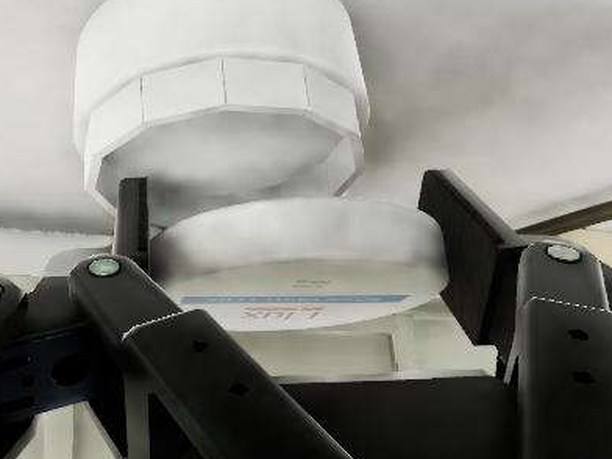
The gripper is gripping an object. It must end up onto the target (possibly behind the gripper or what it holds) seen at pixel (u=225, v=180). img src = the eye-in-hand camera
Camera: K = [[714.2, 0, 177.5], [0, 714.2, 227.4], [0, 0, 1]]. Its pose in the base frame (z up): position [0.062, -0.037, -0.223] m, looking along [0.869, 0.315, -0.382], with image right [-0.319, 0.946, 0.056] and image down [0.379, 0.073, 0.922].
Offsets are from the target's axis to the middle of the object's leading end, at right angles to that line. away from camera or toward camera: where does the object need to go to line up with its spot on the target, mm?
toward camera, 17.3 mm
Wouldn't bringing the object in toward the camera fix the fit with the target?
Yes
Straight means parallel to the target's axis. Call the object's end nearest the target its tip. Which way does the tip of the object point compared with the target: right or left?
Right
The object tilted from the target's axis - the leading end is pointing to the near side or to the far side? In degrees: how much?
near side, 3.3°
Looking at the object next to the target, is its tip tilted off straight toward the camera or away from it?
Its tip is tilted off toward the camera.
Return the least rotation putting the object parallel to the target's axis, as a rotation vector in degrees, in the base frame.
[0, -4, 0]
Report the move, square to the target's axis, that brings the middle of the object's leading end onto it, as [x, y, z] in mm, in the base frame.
[-10.1, -18.3, 0.0]
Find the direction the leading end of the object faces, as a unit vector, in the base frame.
[-0.06, 0.00, -1.00]
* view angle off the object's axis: 73.0°
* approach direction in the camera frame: [-0.06, -0.92, 0.38]
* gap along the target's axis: 9.6 mm
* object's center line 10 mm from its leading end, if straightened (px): (293, 290)
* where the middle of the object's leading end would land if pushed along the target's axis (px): (283, 207)
